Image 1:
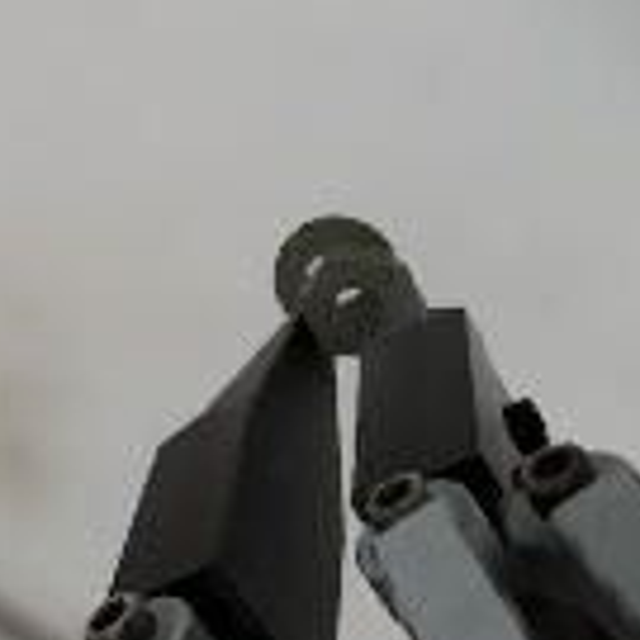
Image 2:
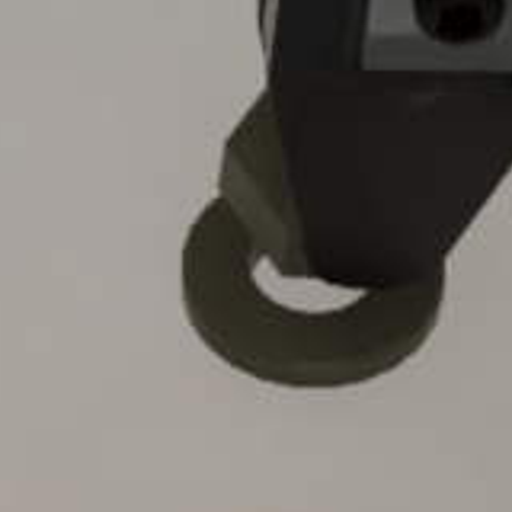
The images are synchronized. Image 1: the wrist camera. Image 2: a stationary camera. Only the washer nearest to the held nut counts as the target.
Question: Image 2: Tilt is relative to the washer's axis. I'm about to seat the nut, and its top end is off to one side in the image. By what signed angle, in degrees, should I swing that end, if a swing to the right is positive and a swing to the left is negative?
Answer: -5°

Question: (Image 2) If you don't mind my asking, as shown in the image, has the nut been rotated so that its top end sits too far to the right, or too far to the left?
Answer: Its top end sits 5° too far to the right.

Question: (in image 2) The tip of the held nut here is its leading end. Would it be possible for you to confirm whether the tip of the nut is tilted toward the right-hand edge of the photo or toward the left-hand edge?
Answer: It is tilted toward the left-hand edge.

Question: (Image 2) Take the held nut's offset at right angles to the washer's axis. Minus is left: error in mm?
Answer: 1.5 mm

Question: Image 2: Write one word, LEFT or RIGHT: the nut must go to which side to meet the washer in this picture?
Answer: LEFT

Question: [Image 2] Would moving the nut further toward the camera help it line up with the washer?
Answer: Yes

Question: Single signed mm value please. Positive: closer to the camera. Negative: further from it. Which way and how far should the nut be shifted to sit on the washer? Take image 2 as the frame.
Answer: 2.8

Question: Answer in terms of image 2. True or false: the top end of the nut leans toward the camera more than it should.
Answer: True

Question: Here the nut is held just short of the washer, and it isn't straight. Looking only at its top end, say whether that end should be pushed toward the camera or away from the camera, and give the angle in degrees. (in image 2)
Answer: Away from the camera, 2°
